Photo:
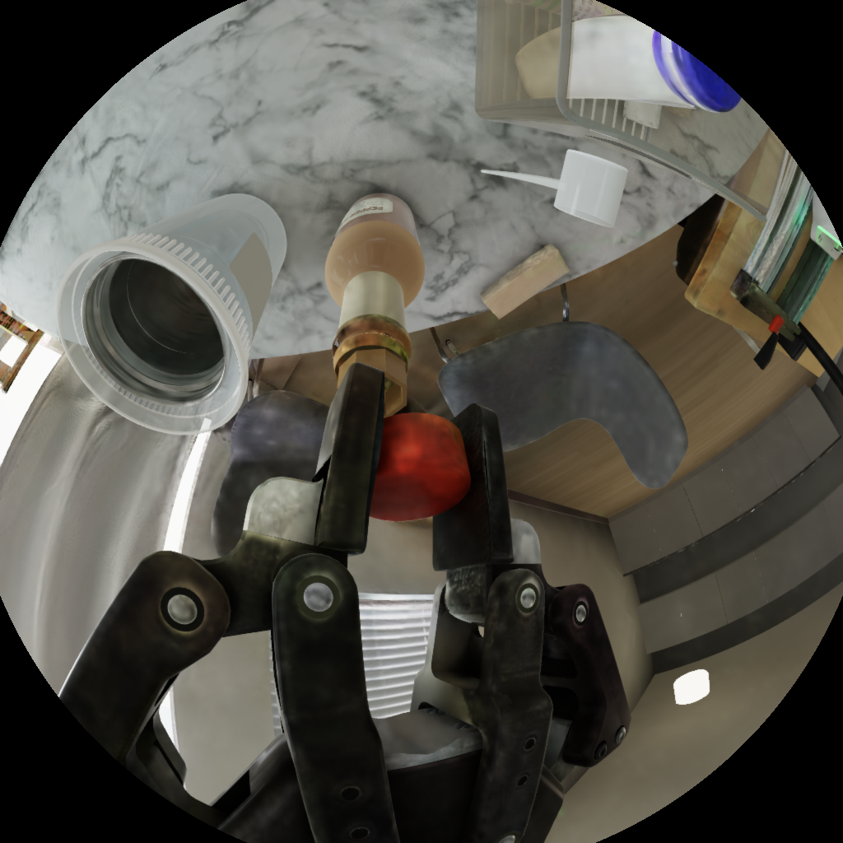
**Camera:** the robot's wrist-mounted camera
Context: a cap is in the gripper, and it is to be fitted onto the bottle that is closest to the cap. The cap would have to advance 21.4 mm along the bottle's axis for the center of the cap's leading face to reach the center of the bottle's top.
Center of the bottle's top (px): (373, 397)
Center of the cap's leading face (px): (407, 449)
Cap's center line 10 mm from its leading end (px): (412, 484)
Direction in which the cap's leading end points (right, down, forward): [-0.14, -0.70, 0.70]
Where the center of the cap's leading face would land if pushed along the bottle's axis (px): (401, 384)
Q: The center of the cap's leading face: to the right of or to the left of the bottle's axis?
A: Right
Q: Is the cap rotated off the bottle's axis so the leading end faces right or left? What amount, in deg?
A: Left, 2°
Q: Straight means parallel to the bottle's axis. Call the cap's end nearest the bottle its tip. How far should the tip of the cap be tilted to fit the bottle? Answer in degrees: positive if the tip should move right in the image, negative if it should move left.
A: +2°
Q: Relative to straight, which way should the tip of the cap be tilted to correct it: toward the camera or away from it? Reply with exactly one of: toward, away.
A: toward
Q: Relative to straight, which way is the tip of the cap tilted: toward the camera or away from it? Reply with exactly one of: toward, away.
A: away
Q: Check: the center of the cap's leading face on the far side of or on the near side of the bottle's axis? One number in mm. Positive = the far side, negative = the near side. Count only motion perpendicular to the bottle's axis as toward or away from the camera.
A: -5
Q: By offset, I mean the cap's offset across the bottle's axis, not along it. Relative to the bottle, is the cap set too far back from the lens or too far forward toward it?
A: Too far forward toward the lens, 5 mm.
